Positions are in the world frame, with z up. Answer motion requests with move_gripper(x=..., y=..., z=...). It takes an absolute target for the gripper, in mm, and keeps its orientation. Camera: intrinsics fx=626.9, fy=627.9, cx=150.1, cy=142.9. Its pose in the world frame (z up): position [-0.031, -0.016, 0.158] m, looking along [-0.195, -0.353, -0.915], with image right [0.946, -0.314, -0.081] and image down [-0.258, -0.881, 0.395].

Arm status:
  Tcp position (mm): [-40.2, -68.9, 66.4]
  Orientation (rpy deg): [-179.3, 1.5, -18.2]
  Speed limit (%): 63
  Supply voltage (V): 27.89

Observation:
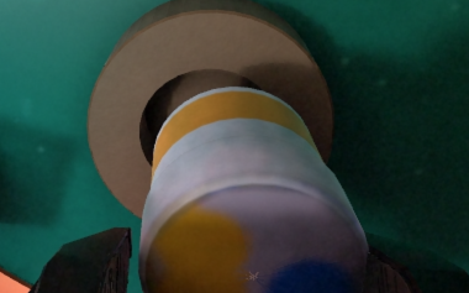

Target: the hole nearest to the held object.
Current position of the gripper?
[-40.2, -68.9, 66.4]

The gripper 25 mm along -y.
move_gripper(x=-40.2, y=-93.9, z=66.4)
